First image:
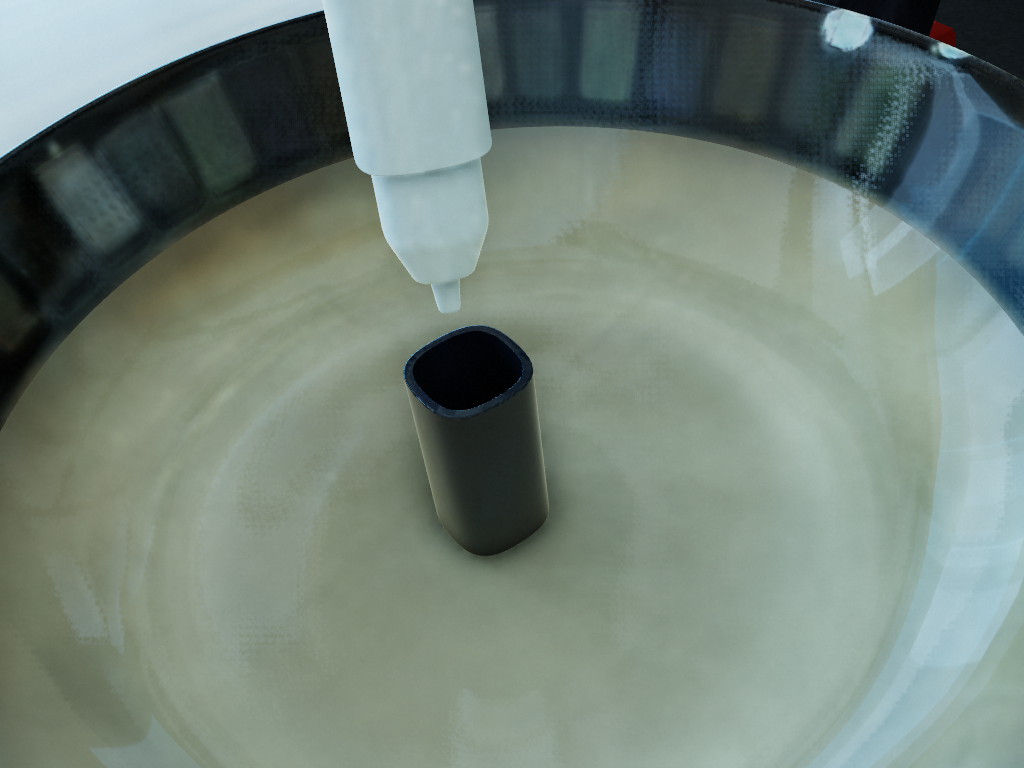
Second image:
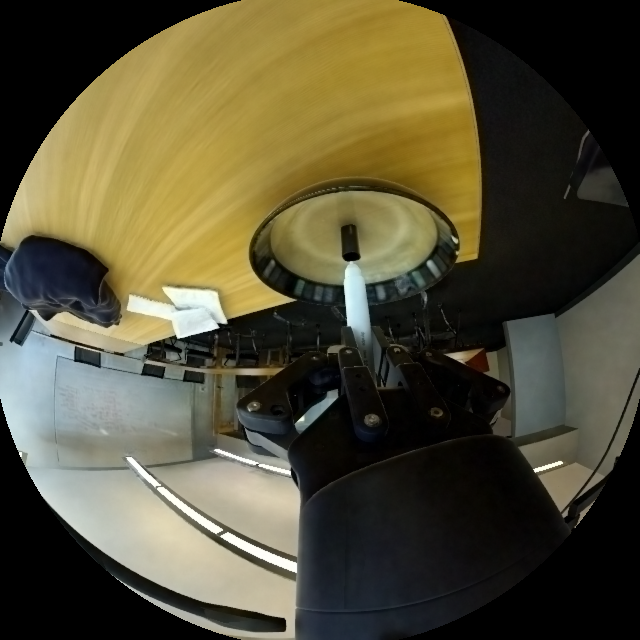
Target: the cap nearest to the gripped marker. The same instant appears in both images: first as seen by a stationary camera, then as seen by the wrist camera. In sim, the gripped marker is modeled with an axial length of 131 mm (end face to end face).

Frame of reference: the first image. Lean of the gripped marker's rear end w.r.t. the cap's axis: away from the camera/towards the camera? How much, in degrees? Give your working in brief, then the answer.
Leading end at [450, 311]
30 mm back along its center line: [416, 111]
If it were straight, that would be at [418, 132]
The difference has a component of 25.8 px away from the camera
At about 4.12 px/mm, that's 25.8 / 4.12 = 6.3 mm
Its rear end leans asin(6.3 / 30) = 12° that way, so its leading end points towards the camera
Answer: away, 12°
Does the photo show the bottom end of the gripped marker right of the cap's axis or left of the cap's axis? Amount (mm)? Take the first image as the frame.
left, 1.1 mm
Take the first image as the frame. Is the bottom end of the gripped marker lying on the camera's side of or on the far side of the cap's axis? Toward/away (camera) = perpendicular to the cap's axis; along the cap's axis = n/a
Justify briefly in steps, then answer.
The first image: leading end at [450, 311], cap at [467, 369]
The second image: leading end at [351, 261], cap at [351, 256]
Let g be the gap along the axis, d the offset away from the first image's camera, and s the offset to the right in the first image
s ≈ -1.1 mm
In the first image it looks 8.9 mm out along the axis: 0.71 g + 0.7 d = 8.9
In the second image it looks 4.8 mm out along the axis: 0.84 g - 0.54 d + 0.1 s = 4.8
Solving: g = 8.5 mm, d = 4.1 mm
Answer: far side
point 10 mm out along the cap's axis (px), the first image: [459, 320]
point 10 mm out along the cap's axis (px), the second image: [352, 265]
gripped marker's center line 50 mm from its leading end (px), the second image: [356, 305]
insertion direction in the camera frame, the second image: [0.00, -0.95, 0.30]
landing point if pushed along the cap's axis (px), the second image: [350, 254]
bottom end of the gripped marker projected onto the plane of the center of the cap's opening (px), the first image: [457, 352]
